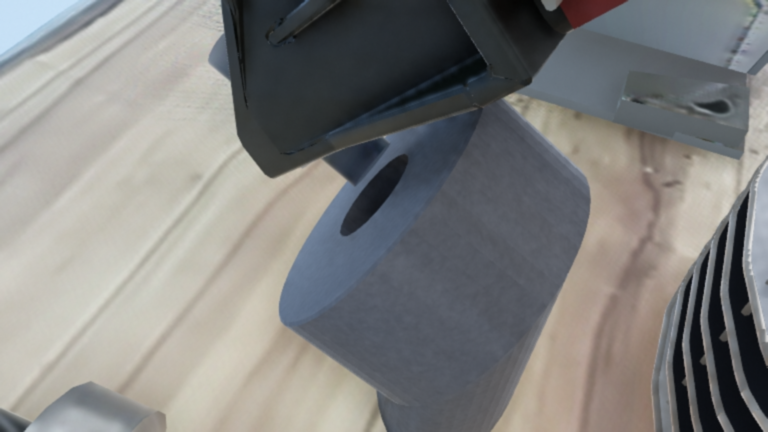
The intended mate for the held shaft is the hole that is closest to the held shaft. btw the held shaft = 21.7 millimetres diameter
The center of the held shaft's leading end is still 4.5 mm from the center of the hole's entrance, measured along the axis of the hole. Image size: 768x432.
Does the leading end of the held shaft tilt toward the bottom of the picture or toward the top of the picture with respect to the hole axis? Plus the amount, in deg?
0°

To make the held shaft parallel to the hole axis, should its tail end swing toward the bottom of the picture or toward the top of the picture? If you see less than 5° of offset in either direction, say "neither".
neither

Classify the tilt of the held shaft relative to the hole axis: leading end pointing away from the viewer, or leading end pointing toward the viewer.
toward

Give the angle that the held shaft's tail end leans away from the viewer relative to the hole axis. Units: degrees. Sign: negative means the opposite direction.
16

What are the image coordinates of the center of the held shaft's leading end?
[372, 164]

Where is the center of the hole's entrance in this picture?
[373, 194]

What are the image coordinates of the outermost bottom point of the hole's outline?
[340, 235]

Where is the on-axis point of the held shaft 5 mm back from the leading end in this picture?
[355, 150]

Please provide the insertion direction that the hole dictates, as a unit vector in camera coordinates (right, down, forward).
[0.75, 0.60, 0.27]

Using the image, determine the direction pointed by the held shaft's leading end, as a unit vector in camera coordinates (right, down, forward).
[0.77, 0.64, 0.00]

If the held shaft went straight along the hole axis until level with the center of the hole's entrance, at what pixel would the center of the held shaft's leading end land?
[387, 177]

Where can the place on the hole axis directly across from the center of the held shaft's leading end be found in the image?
[358, 182]

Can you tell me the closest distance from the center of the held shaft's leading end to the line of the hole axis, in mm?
5.1 mm
